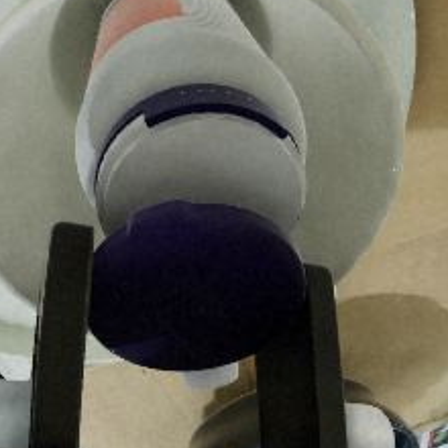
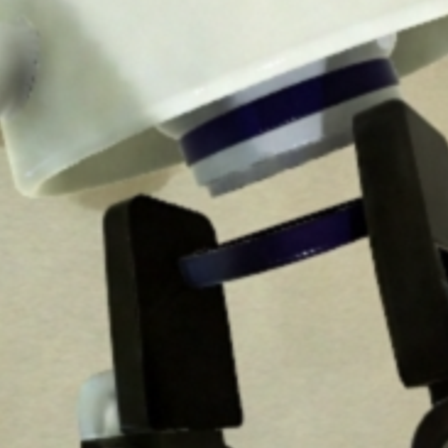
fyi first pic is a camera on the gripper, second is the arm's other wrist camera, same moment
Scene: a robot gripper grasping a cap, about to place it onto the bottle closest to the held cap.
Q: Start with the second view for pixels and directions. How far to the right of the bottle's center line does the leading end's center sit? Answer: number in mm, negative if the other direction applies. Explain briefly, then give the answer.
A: Leading end at [298, 220], bottle at [308, 162]
Gap along the axis ≈ 7.9 mm
Pushed straight on, it lands at [279, 173]
Its miss has a component of 30.7 px to the left
Scale that way ≈ 6.16 px/mm
Offset = 30.7 / 6.16 = 5.0 mm
Answer: -5.0

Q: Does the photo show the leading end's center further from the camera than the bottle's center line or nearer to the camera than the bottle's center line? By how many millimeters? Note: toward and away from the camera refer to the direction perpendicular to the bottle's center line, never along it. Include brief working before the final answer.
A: The second view: leading end at [298, 220], bottle at [308, 162]
The first view: leading end at [192, 287], bottle at [205, 210]
Let g be the gap along the axis, d the offset away from the second view's camera, and s the offset to the right in the second view
s ≈ -5.0 mm
In the second view it looks 7.9 mm out along the axis: 1.0 g + 0.01 d = 7.9
In the first view it looks -4.9 mm across the axis (right is positive): 0.81 d - 0.58 s = -4.9
Solving: g = 8.0 mm, d = -9.6 mm
Answer: 9.6 mm nearer

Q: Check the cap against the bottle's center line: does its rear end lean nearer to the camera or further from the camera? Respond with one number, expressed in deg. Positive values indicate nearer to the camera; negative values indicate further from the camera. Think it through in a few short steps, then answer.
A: If it were straight, the cap would be seen about 94° from end-on
It's seen about 92° from end-on
Its rear end leans 94 - 92 = 2° nearer to the camera, so its leading end points further from the camera
Answer: 2
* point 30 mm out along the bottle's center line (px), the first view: [233, 341]
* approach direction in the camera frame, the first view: [-0.15, -0.56, 0.82]
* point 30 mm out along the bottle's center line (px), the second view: [374, 322]
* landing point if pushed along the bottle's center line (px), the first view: [188, 258]
